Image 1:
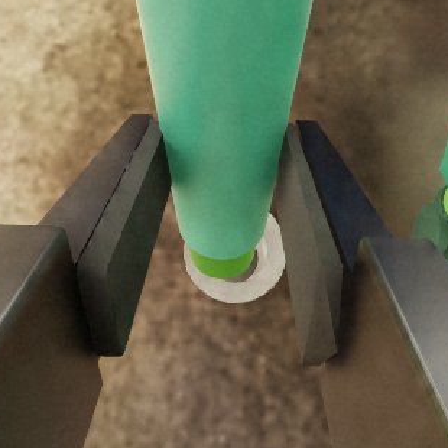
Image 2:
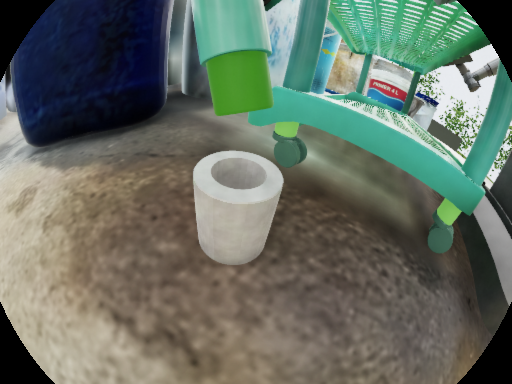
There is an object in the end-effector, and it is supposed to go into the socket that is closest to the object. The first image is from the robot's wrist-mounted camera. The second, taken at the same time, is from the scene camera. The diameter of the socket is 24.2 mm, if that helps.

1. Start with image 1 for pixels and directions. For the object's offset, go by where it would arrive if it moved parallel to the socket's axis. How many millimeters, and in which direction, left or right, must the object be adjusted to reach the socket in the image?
5.0 mm, right
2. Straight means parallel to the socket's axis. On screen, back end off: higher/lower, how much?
Higher, 20°
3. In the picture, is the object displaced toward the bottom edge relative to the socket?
Yes
